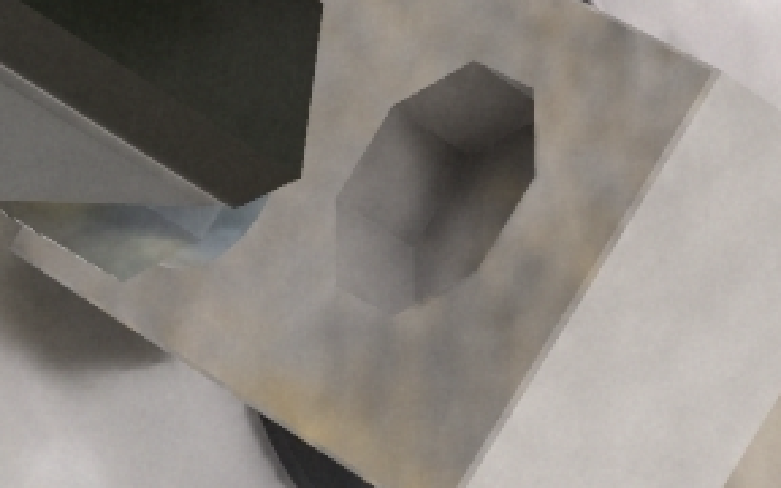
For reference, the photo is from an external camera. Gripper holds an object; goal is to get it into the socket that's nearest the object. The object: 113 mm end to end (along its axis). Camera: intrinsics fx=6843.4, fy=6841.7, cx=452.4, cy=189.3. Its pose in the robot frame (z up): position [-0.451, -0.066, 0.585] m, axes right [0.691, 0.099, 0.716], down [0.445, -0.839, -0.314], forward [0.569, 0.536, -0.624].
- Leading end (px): [213, 188]
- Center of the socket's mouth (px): [433, 187]
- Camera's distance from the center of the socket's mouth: 78.8 cm
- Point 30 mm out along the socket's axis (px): [249, 68]
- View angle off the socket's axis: 55°
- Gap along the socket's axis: 15.4 mm
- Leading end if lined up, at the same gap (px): [340, 127]
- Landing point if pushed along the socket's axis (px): [306, 247]
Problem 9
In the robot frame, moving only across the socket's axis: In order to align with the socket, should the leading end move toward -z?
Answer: No
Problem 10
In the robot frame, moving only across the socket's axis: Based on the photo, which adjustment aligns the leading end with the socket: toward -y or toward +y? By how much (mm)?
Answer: +y, 0.6 mm
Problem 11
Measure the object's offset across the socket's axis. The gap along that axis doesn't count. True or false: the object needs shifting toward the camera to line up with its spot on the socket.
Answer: True
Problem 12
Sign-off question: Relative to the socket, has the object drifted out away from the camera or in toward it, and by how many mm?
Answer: Out away from the camera, 15.5 mm
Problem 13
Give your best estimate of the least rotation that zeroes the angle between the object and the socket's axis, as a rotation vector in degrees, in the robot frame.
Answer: [0, 0, -1]
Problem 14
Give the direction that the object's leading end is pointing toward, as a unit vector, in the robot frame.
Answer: [1.00, 0.01, 0.00]
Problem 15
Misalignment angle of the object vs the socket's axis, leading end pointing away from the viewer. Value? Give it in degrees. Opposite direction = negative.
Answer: 1
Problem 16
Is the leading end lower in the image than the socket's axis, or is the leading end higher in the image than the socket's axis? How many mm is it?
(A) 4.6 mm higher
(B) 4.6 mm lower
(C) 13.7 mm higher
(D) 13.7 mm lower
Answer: D
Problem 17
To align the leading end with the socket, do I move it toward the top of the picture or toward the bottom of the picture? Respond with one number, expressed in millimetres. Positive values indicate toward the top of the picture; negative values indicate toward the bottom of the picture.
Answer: 13.7
